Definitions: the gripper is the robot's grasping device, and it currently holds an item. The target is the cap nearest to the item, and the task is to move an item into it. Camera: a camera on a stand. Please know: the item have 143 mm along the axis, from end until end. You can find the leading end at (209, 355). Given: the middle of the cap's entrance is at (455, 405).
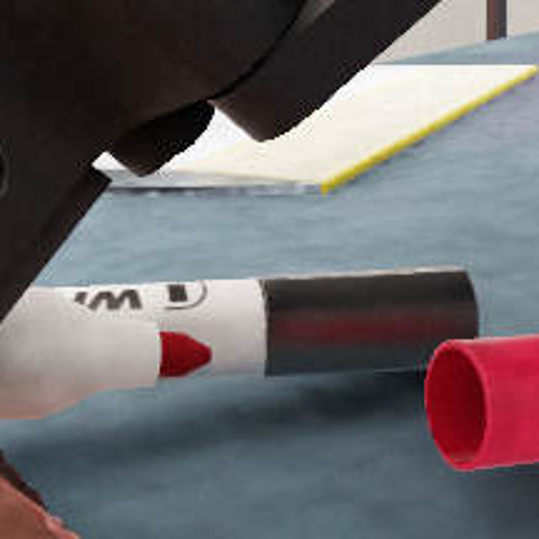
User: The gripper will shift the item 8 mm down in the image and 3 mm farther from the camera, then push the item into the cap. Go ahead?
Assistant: Not yet. Tilt the item's back end 4.7° down in the image, pivoting on its leading end. Then make that move, and guide it straight in.
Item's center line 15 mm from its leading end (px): (63, 352)
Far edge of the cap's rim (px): (427, 406)
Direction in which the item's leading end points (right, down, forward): [0.94, 0.03, 0.33]
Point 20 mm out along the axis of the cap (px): (289, 421)
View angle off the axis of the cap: 60.7°
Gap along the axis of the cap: 29 mm
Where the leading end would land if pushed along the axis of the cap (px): (462, 336)
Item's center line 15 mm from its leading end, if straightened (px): (62, 365)
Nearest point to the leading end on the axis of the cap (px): (206, 429)
